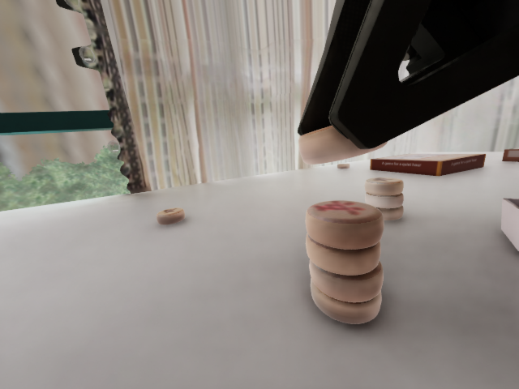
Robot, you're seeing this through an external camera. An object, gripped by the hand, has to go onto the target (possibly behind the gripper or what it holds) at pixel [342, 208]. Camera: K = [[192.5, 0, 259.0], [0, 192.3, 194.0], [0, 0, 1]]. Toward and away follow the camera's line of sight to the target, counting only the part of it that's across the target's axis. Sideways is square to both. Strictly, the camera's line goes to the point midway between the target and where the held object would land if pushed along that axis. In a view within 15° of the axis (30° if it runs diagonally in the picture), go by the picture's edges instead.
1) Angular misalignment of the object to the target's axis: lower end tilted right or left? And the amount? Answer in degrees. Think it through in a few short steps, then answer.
Lower end at x=342, y=155
10 mm back along its center line: x=337, y=124
If it were straight, that would be at x=343, y=123
The difference has a component of 6.2 px left
At about 3.36 px/mm, that's 6.2 / 3.36 = 1.8 mm
Its upper end leans asin(1.8 / 10) = 10° that way, so its lower end points right
Answer: right, 10°

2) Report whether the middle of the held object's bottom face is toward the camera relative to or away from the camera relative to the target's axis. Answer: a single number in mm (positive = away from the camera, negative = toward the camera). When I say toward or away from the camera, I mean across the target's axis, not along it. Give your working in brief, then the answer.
Lower end at x=342, y=155, target at x=342, y=208
Gap along the axis ≈ 19.8 mm
Pushed straight on, it lands at x=342, y=210
Its miss has a component of 1.9 px toward the camera
Scale that way ≈ 0.89 px/mm
Offset = 1.9 / 0.89 = 2.1 mm
Answer: -2.1

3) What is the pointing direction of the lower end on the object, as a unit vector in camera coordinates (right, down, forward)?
[0.27, 0.94, 0.20]

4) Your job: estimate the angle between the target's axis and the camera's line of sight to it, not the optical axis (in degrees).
71°

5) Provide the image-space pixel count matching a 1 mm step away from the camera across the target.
0.9

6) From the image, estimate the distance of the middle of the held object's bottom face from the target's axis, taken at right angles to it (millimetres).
2.1 mm
